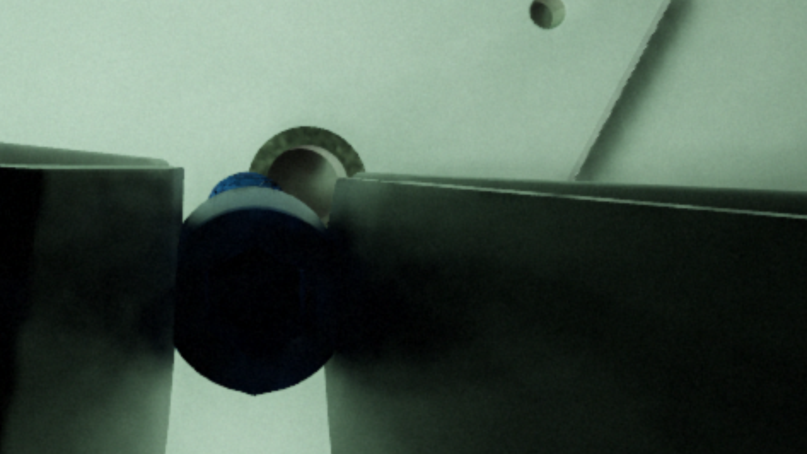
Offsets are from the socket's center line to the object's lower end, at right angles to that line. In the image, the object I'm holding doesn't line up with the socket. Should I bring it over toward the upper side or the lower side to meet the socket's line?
upper
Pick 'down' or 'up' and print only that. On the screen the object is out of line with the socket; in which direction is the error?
down
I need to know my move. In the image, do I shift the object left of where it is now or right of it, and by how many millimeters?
Right of it, 6.5 mm
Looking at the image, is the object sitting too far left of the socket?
Yes
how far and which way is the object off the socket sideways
6.5 mm left
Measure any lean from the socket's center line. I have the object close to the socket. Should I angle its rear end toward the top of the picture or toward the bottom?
Top
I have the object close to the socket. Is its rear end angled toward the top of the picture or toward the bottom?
Bottom
